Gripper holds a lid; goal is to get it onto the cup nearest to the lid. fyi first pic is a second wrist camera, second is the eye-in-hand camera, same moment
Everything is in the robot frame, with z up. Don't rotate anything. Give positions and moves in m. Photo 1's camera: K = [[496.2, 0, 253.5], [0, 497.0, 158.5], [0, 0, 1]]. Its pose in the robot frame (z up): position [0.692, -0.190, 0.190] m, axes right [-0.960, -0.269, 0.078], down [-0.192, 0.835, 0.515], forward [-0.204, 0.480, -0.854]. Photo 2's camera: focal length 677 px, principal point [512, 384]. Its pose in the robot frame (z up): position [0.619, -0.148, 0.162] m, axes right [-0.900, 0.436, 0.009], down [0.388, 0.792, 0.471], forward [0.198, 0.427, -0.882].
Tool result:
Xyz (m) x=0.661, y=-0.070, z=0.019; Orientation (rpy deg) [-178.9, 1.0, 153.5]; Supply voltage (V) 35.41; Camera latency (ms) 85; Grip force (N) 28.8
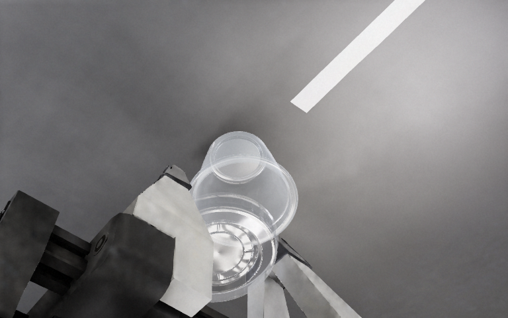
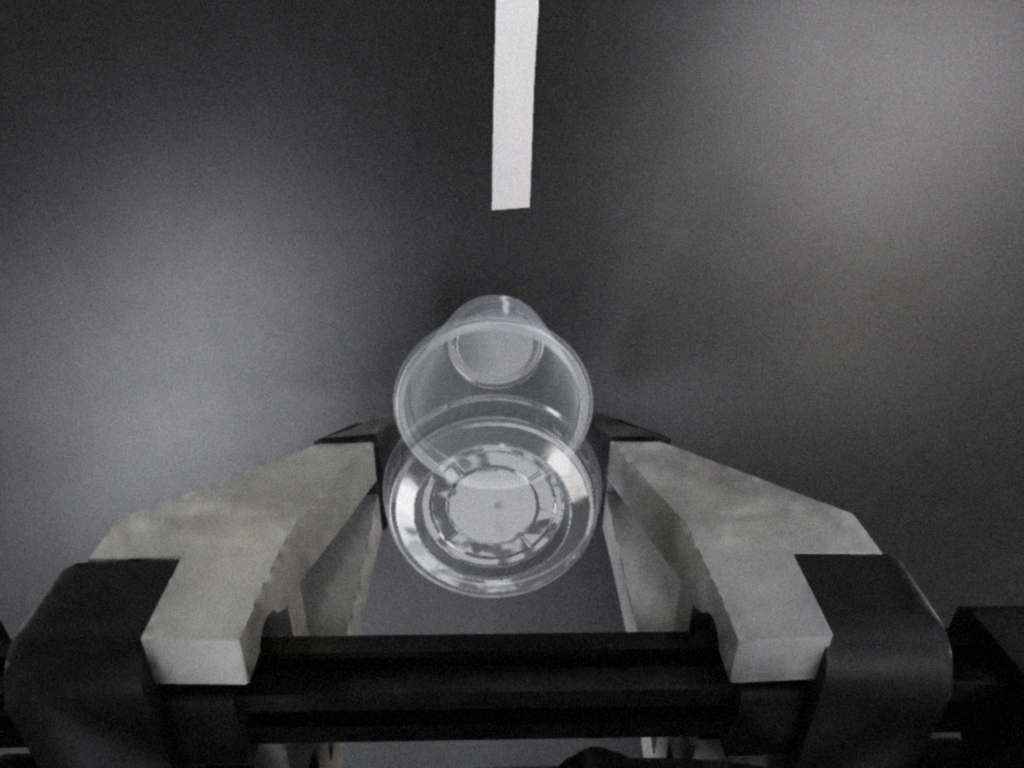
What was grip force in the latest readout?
28.8 N
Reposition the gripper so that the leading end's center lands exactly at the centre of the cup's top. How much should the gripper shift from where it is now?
x=-0.007, y=-0.014, z=-0.010
